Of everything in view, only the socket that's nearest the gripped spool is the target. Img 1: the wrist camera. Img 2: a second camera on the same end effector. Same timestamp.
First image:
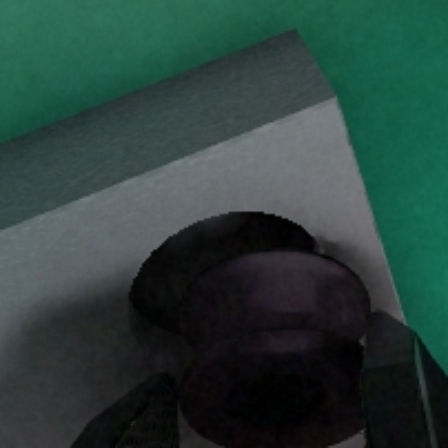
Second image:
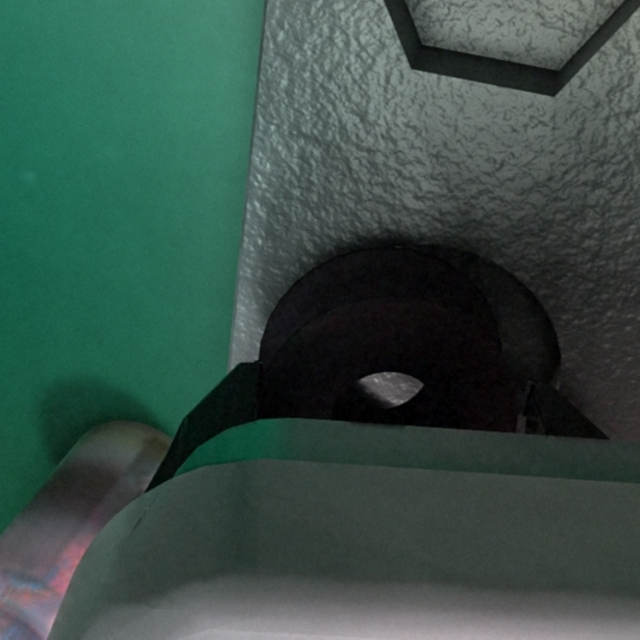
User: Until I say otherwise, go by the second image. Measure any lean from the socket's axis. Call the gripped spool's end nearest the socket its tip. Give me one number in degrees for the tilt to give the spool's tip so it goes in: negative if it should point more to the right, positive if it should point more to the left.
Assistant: -13°
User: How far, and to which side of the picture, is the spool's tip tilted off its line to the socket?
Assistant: 13° to the left
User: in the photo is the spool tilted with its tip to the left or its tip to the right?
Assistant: left
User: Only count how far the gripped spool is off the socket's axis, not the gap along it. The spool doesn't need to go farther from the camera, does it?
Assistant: Yes, it does.
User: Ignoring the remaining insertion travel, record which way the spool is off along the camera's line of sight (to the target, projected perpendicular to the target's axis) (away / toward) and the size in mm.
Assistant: Toward, 1.2 mm
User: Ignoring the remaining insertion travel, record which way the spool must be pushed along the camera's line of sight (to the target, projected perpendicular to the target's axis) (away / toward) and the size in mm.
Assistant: Away, 1.2 mm
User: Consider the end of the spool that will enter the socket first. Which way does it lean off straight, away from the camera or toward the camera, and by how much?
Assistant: Away from the camera, 8°
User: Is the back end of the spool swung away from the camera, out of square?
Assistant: No
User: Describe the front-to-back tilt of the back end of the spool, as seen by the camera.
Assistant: Leaning toward the camera
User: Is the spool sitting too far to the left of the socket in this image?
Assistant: Yes
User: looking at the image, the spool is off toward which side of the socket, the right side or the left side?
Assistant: the left side
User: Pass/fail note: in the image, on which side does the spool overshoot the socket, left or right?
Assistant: Left
